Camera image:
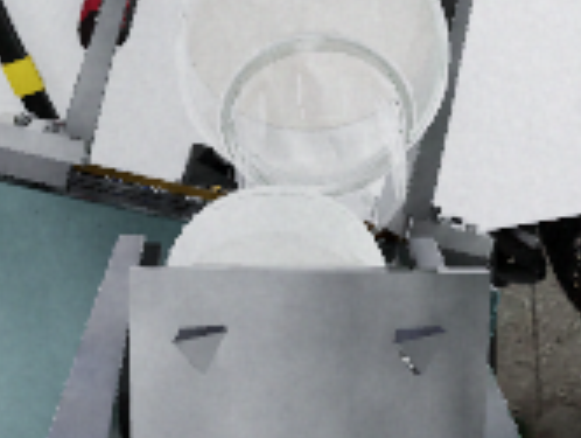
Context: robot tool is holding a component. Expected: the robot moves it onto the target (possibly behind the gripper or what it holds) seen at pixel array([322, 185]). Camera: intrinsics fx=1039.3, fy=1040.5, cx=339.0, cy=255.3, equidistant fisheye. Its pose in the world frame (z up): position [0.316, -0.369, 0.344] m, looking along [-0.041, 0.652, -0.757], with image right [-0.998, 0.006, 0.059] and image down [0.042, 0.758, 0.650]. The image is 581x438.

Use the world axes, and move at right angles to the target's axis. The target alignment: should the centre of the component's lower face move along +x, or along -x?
-x
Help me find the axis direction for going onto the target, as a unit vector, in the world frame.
[0.00, 0.00, -1.00]
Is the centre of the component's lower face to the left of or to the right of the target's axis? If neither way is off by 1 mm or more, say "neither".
Left
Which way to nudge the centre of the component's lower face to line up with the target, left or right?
Right
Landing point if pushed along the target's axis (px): (273, 194)
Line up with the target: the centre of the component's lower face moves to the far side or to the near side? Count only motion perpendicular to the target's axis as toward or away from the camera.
Near side
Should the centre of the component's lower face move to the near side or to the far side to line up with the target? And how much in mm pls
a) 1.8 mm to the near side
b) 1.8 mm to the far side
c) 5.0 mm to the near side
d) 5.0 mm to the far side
a
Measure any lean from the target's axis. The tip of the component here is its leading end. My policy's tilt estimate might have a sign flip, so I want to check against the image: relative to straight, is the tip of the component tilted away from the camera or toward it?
The tip is tilted away from the camera.
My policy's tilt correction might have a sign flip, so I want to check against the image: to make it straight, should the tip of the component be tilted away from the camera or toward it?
The tip should be tilted toward the camera.
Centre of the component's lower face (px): (275, 285)
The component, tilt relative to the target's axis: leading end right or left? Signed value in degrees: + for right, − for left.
-0.9
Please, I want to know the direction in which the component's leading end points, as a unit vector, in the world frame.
[0.02, 0.23, -0.97]
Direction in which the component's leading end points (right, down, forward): [-0.07, -0.46, 0.89]
